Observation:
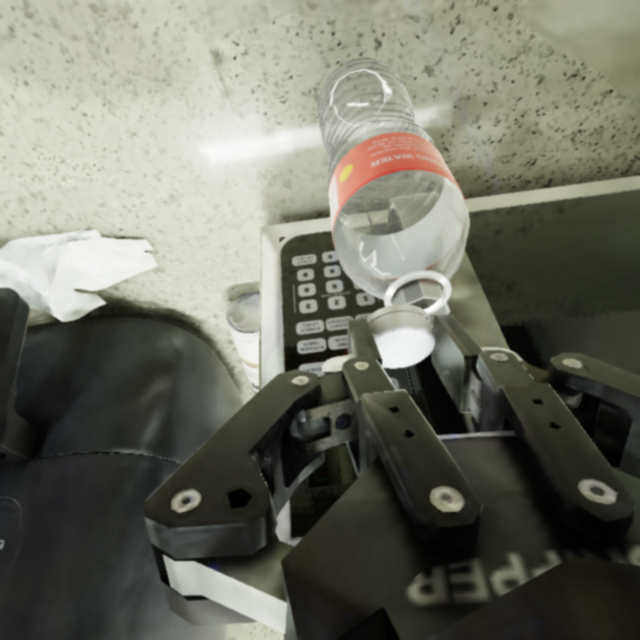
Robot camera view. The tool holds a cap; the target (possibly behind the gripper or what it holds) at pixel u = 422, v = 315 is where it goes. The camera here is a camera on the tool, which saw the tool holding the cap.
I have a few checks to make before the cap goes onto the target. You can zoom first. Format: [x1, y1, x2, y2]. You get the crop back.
[320, 230, 510, 420]
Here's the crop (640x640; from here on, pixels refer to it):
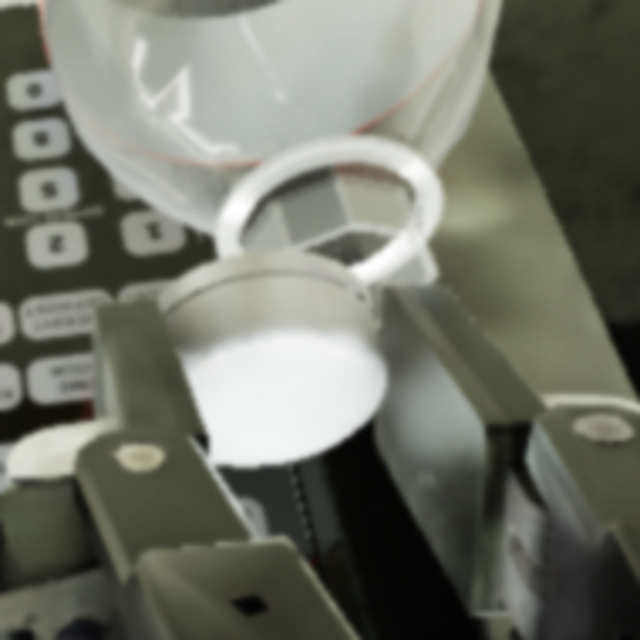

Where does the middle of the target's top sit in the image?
(345, 286)

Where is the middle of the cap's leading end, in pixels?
(254, 325)

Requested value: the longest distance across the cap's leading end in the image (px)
236 px

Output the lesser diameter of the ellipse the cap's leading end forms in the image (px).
144 px

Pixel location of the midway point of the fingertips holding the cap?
(263, 369)

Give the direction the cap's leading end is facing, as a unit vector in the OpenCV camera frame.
[-0.06, -0.77, 0.64]

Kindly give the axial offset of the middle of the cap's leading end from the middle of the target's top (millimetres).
4.7 mm

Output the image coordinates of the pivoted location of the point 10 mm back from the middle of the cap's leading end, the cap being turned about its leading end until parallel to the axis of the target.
(271, 392)

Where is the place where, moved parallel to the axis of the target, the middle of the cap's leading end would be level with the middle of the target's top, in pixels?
(246, 295)
